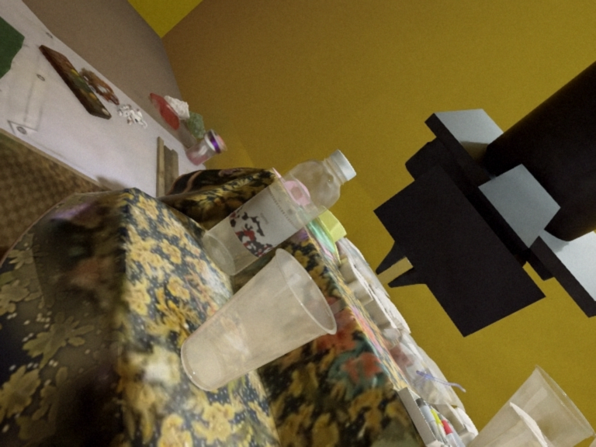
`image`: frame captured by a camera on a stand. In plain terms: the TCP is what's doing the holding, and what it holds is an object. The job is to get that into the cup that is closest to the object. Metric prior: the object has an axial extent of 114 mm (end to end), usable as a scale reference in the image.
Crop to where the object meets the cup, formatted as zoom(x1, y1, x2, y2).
zoom(210, 170, 480, 440)
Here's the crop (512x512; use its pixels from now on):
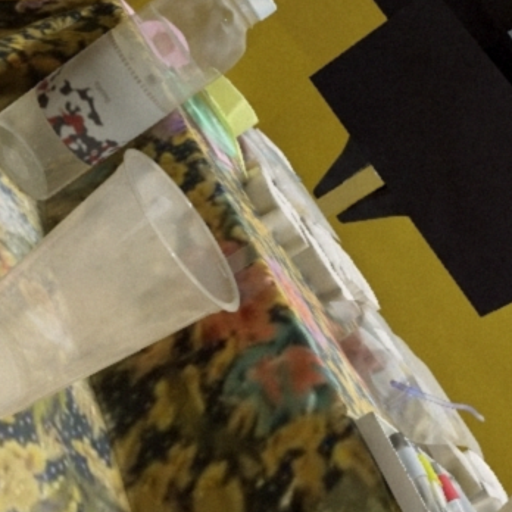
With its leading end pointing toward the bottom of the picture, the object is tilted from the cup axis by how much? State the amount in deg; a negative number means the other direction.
-0.7
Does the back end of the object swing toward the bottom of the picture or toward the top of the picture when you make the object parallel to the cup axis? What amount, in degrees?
up, 0.7°
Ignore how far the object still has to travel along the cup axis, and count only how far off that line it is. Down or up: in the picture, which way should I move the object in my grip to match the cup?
up
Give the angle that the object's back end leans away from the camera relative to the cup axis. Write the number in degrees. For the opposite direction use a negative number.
-24.8
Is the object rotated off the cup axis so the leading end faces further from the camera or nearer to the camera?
further
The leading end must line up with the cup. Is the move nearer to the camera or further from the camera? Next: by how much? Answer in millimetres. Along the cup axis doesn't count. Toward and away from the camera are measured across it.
Can't tell exactly from this view: somewhere between 9.0 mm nearer and 3.0 mm further. I'd look again from closer, or from another side.
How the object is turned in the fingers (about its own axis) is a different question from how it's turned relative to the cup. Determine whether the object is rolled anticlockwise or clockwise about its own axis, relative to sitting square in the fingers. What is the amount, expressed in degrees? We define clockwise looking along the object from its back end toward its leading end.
Can't tell exactly from this view: somewhere between 15.0° clockwise and 26.0° anticlockwise. A closer look or another angle would help.
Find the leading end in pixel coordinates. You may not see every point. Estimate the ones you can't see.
[221, 271]
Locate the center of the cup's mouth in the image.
[184, 225]
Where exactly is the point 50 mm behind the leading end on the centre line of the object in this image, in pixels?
[309, 216]
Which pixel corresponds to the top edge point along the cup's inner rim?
[137, 154]
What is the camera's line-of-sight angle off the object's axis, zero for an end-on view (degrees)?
52.5°
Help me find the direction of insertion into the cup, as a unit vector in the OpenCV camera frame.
[-0.79, 0.59, 0.14]
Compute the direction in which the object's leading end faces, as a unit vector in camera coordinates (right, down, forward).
[-0.63, 0.57, 0.54]
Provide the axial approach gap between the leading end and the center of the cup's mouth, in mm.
2.5 mm
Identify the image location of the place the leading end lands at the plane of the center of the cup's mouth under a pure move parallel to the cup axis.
[217, 274]
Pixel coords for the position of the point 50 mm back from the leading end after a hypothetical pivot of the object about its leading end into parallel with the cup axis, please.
[318, 204]
